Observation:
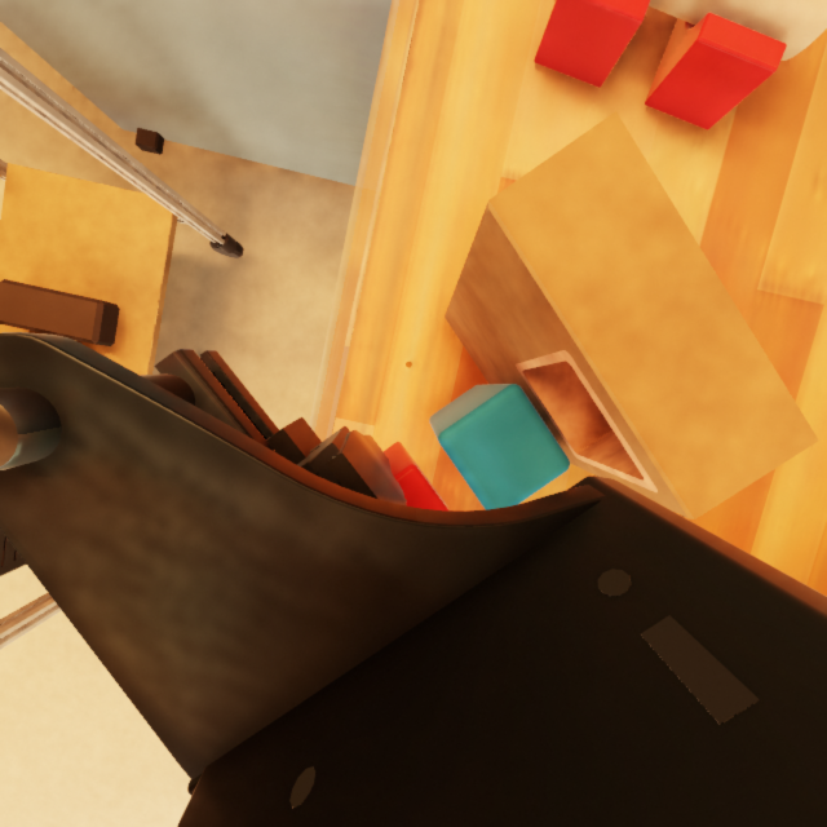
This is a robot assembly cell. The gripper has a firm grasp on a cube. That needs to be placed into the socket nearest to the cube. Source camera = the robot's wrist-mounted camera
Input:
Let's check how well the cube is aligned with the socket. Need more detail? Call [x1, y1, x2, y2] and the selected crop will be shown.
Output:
[390, 280, 790, 680]
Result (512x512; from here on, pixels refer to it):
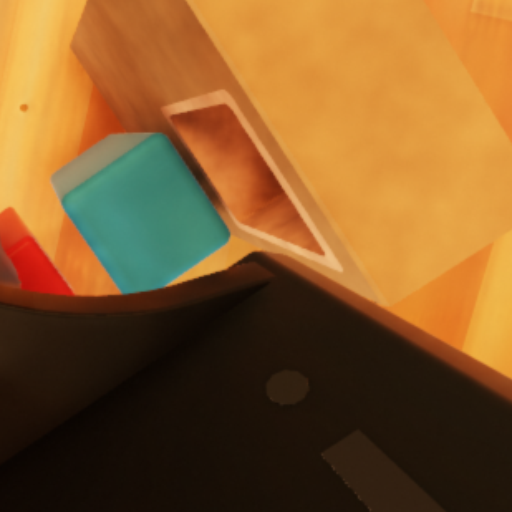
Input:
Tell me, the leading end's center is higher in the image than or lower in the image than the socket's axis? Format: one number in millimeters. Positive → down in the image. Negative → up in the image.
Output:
-2.4
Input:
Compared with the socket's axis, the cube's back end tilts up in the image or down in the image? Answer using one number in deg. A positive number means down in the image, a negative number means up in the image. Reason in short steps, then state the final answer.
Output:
Leading end at (61, 273)
10 mm back along its center line: (19, 304)
If it were straight, that would be at (18, 301)
The difference has a component of 3.4 px down in the image
At about 5.28 px/mm, that's 3.4 / 5.28 = 0.6 mm
Its back end leans asin(0.6 / 10) = 3° that way, so its leading end points up in the image
Final answer: +3
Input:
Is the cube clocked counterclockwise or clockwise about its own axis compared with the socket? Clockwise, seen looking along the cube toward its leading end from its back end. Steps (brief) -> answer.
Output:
Across its leading end, its midline runs from (18, 216) to (101, 327)
Matched to the socket, that would run from (17, 214) to (103, 331)
So it's rolled about 7° clockwise
Final answer: Clockwise
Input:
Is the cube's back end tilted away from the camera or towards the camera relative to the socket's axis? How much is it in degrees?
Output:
Towards, 5 degrees
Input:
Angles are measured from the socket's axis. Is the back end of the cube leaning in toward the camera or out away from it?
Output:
toward
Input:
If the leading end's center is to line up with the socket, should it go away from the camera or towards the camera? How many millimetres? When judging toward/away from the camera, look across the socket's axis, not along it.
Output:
Towards, 0.1 mm
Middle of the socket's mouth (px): (234, 174)
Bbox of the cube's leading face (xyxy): [9, 202, 129, 367]
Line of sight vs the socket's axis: 73 degrees
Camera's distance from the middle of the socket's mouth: 9.6 cm
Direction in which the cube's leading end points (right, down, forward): [0.80, -0.59, 0.06]
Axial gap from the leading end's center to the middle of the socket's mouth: 38.0 mm
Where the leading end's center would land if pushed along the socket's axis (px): (226, 164)
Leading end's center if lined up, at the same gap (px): (67, 284)
